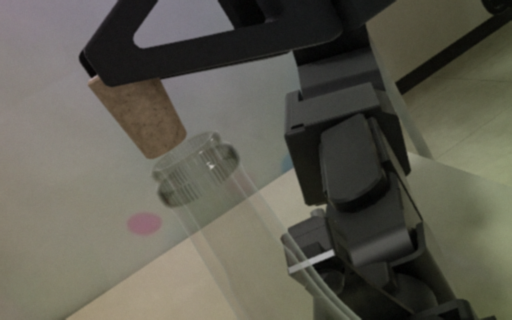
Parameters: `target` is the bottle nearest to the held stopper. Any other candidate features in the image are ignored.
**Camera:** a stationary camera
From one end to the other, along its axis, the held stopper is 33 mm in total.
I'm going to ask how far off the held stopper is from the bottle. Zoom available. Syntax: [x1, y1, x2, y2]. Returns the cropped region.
[80, 60, 240, 220]
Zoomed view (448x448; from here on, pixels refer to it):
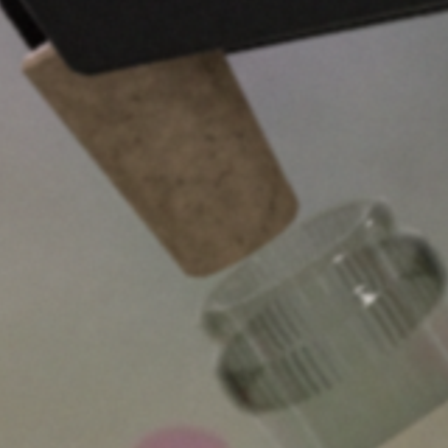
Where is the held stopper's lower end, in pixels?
[246, 243]
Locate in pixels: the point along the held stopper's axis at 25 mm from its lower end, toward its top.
[136, 73]
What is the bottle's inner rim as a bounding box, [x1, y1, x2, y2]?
[211, 202, 363, 304]
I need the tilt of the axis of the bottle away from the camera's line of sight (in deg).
78°
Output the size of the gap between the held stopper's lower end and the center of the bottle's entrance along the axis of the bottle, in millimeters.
2.6 mm
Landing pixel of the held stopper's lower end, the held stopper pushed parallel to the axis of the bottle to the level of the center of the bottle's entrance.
[257, 260]
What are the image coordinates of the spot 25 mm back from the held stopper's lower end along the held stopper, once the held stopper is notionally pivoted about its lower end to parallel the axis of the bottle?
[134, 75]
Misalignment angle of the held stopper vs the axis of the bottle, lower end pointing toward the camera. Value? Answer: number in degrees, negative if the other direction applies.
0
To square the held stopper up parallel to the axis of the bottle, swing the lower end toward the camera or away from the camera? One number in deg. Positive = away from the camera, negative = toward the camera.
0
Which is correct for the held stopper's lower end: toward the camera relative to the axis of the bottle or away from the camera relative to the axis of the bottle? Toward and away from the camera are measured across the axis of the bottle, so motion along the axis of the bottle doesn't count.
away
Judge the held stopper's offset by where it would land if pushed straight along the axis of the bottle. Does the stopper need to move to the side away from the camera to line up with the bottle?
No
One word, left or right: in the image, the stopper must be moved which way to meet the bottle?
right
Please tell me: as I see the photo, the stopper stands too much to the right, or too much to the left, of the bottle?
Too much to the left
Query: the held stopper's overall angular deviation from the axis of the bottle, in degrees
1°
